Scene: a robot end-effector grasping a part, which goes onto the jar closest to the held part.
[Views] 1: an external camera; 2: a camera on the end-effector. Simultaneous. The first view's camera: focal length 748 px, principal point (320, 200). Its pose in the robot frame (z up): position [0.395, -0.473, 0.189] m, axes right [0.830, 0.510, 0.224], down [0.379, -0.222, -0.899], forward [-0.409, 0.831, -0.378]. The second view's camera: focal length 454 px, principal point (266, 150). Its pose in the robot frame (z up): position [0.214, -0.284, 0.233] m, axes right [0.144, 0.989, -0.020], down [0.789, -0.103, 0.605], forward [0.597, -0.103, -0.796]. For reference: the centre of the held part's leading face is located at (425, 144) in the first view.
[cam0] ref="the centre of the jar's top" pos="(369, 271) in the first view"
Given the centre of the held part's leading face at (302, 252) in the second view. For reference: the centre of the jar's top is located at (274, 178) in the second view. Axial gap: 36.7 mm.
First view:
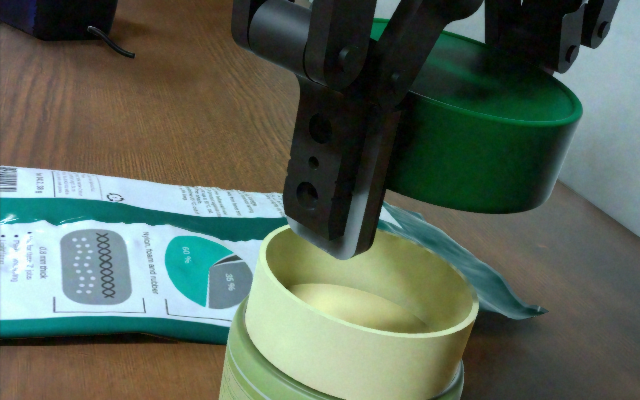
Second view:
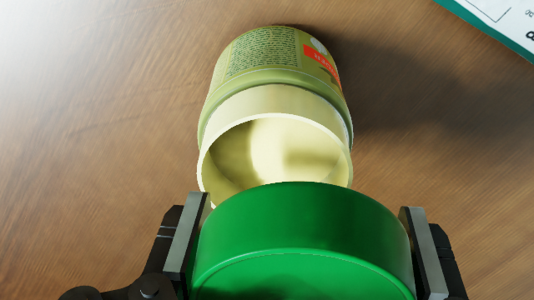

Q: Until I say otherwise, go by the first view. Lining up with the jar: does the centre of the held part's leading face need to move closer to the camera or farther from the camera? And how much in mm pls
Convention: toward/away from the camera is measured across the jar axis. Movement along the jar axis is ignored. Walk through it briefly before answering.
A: The first view: leading end at (425, 144), jar at (369, 271)
The second view: leading end at (302, 252), jar at (274, 178)
Let g be the gap along the axis, d the offset away from the first view's camera, and s the offset to the right in the first view
s ≈ 4.8 mm
In the first view it looks 36.4 mm out along the axis: 0.9 g + 0.45 d - 0.01 s = 36.4
In the second view it looks 9.4 mm across the axis (right is positive): 0.88 d + 0.47 s = 9.4
Solving: g = 36.4 mm, d = 8.1 mm
Answer: closer, 8.1 mm
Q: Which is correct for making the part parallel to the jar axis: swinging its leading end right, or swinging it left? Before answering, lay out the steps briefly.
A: Leading end at (425, 144)
20 mm back along its center line: (450, 74)
If it were straight, that would be at (447, 71)
The difference has a component of 3.5 px right
At about 3.98 px/mm, that's 3.5 / 3.98 = 0.9 mm
Its back end leans asin(0.9 / 20) = 3° that way, so its leading end points left
Answer: right
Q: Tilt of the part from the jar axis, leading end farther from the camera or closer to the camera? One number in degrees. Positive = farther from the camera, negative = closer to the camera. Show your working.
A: If it were straight, the part would be seen about 74° from end-on
It's seen about 69° from end-on
Its back end leans 74 - 69 = 5° closer to the camera, so its leading end points farther from the camera
Answer: 5
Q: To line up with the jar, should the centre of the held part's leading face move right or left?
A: left
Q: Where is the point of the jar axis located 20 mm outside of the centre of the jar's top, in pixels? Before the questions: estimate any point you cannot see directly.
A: (388, 206)
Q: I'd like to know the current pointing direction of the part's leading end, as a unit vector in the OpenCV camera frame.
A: [-0.25, 0.85, 0.47]
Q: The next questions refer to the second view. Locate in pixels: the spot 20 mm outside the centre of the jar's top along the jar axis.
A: (274, 215)
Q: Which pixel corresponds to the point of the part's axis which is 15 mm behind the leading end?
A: (301, 293)
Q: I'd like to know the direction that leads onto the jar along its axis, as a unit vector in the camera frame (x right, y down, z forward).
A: [0.02, -0.61, 0.80]
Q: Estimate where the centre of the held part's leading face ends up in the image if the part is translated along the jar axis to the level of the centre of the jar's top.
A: (298, 179)
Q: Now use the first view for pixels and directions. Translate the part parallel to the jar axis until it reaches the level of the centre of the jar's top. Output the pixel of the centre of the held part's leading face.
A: (390, 264)
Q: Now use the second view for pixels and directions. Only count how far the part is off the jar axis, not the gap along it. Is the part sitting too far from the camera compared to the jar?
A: Yes
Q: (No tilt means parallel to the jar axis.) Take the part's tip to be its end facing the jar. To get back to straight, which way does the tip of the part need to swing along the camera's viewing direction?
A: Away from the camera
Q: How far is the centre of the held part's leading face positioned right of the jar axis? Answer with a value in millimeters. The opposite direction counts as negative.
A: 9.3
